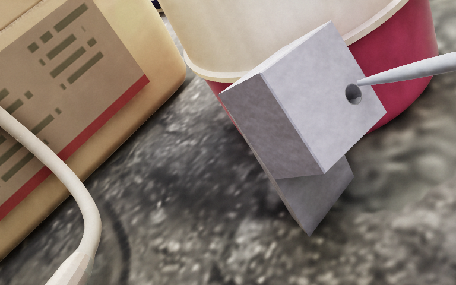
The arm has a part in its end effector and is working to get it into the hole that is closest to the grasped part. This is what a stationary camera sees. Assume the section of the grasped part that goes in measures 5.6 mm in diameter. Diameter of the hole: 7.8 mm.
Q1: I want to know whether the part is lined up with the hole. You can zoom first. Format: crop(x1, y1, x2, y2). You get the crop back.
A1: crop(320, 40, 420, 140)
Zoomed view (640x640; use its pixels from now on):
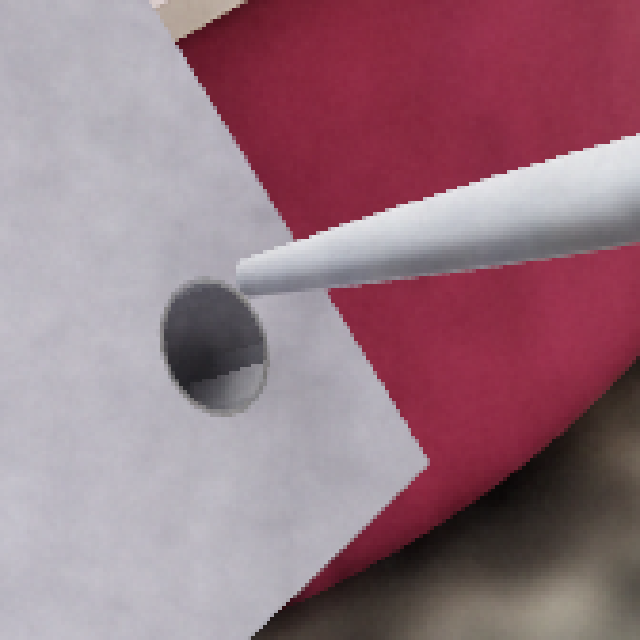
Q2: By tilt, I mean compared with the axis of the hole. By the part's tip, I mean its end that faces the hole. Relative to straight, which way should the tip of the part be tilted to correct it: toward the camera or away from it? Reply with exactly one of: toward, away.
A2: away
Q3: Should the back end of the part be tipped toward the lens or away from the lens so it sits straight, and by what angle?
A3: Toward the lens, 5.0°
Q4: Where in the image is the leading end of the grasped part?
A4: [249, 278]
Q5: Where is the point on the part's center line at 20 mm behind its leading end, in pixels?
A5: [545, 210]
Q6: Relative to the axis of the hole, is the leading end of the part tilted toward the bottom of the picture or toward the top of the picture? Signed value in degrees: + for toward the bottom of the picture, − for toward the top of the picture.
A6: -5.1
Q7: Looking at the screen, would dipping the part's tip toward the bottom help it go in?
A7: Yes
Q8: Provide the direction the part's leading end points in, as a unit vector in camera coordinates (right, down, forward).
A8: [-0.55, 0.07, 0.83]
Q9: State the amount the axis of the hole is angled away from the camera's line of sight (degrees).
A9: 44.7°
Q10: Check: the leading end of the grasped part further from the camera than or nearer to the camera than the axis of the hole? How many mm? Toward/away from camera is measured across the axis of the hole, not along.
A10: further, 1.5 mm
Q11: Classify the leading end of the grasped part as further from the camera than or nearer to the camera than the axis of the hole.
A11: further
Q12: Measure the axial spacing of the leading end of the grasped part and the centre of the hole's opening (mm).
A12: 2.9 mm
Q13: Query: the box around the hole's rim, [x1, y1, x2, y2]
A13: [164, 283, 264, 410]
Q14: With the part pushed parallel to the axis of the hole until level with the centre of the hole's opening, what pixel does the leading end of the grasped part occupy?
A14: [215, 289]
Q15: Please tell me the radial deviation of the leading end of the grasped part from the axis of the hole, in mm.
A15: 3.6 mm
